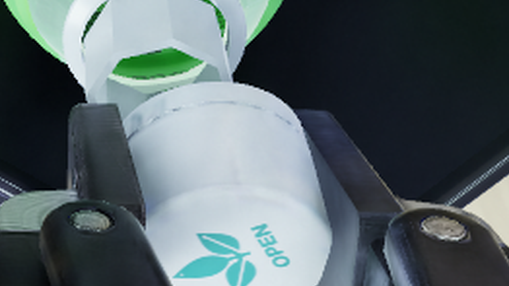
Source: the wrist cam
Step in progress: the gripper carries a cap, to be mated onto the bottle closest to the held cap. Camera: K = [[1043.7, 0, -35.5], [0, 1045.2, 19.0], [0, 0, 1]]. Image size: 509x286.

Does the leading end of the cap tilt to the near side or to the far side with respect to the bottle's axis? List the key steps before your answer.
If it were straight, the cap would be seen about 39° from end-on
It's seen about 47° from end-on
Its rear end leans 47 - 39 = 8° to the far side, so its leading end points to the near side
Final answer: Near side

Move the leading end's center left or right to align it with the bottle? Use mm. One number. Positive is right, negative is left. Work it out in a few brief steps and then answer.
Leading end at (204, 151), bottle at (161, 102)
Gap along the axis ≈ 10.3 mm
Pushed straight on, it lands at (197, 111)
Its miss has a component of 34.5 px right
Scale that way ≈ 6.31 px/mm
Offset = 34.5 / 6.31 = 5.5 mm
Final answer: -5.5

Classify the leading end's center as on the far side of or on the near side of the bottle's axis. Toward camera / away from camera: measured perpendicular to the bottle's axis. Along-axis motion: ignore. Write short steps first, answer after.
Leading end at (204, 151), bottle at (161, 102)
Gap along the axis ≈ 10.3 mm
Pushed straight on, it lands at (197, 111)
Its miss has a component of 12.9 px to the far side
Scale that way ≈ 4.99 px/mm
Offset = 12.9 / 4.99 = 2.6 mm
Final answer: Far side

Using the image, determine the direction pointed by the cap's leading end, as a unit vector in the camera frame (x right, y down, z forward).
[0.04, -0.62, 0.78]
